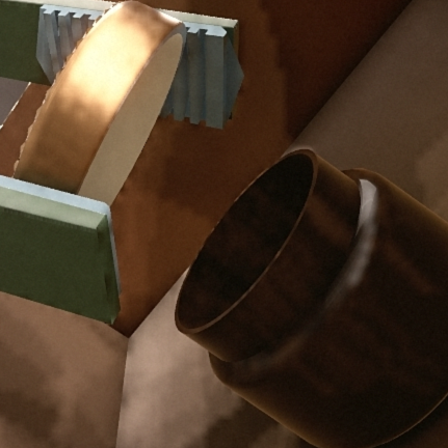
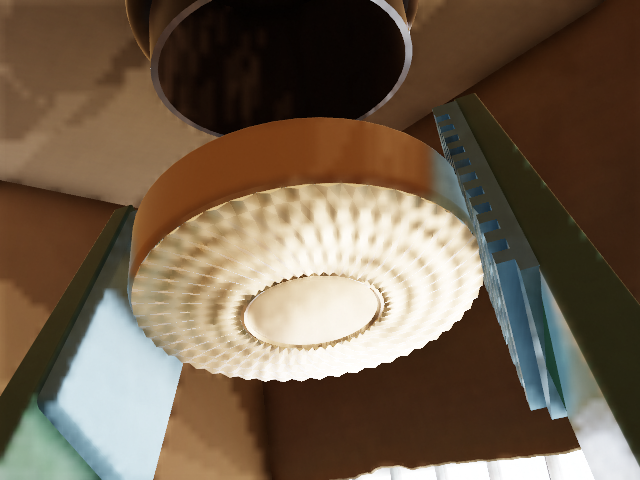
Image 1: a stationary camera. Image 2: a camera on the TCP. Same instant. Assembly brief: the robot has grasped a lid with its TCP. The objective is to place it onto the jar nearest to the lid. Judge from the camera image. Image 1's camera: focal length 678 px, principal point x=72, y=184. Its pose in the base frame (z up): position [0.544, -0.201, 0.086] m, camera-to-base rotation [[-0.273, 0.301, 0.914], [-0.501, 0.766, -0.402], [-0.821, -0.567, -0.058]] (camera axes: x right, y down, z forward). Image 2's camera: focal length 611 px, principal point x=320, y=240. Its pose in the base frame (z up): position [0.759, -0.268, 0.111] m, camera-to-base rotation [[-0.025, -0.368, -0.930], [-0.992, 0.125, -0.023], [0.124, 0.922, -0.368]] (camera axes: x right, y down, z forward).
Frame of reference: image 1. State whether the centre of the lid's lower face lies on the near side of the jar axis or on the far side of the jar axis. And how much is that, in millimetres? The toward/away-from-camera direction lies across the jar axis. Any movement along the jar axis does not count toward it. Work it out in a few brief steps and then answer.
Image 1: leading end at x=124, y=149, jar at x=240, y=239
Image 2: leading end at x=304, y=243, jar at x=284, y=75
Let g be the gap along the axis, d the offset away from image 1's camera, and s the offset downward in image 1
s ≈ -1.5 mm
In image 1 it looks 29.1 mm out along the axis: 0.95 g + 0.3 d = 29.1
In image 2 it looks 27.1 mm out along the axis: 0.8 g - 0.53 d - 0.28 s = 27.1
Solving: g = 31.5 mm, d = -2.8 mm
Final answer: 2.8 mm to the near side

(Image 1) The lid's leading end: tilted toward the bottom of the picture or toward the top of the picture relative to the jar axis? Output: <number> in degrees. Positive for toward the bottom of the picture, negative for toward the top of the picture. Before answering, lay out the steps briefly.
Leading end at x=124, y=149
10 mm back along its center line: x=81, y=127
If it were straight, that would be at x=83, y=121
The difference has a component of 6.5 px toward the bottom of the picture
At about 4.91 px/mm, that's 6.5 / 4.91 = 1.3 mm
Its rear end leans asin(1.3 / 10) = 7° that way, so its leading end points toward the top of the picture
Final answer: -7

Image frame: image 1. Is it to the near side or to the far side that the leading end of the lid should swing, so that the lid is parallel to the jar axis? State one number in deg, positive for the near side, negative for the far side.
-14
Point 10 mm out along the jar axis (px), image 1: x=202, y=212
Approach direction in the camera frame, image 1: [0.82, 0.57, 0.06]
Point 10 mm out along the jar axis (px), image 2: x=290, y=122
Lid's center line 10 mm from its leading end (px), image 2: x=310, y=293
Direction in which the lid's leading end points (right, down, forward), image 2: [-0.11, -0.79, 0.61]
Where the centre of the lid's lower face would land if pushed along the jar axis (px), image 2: x=285, y=86
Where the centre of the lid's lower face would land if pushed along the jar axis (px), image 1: x=248, y=236
